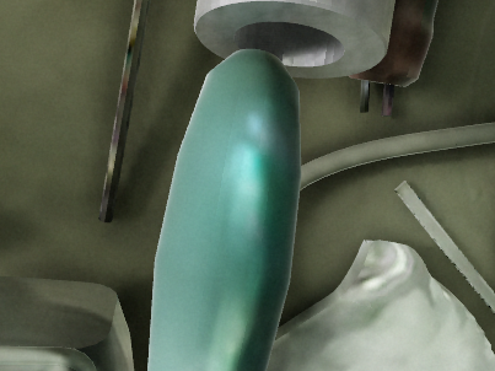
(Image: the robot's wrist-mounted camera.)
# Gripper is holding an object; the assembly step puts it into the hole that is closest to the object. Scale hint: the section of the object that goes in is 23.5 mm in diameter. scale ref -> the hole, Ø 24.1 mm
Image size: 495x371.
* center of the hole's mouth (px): (288, 46)
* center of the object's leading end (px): (259, 58)
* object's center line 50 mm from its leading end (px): (219, 273)
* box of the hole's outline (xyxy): [233, 21, 344, 66]
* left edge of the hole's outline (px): (232, 38)
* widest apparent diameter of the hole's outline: 111 px
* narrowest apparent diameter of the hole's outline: 43 px
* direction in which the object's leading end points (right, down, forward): [0.18, -0.97, 0.16]
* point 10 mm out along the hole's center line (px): (281, 92)
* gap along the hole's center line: 1.4 mm
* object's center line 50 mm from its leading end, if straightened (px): (226, 273)
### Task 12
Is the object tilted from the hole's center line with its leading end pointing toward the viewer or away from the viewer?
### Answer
away
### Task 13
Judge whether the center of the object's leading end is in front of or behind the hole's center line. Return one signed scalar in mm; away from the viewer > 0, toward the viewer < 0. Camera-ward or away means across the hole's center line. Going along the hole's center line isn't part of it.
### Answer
+5.8
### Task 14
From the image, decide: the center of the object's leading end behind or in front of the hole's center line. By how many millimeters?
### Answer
behind, 5.8 mm
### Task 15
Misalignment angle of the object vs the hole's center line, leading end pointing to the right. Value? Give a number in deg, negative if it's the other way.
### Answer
+1.4
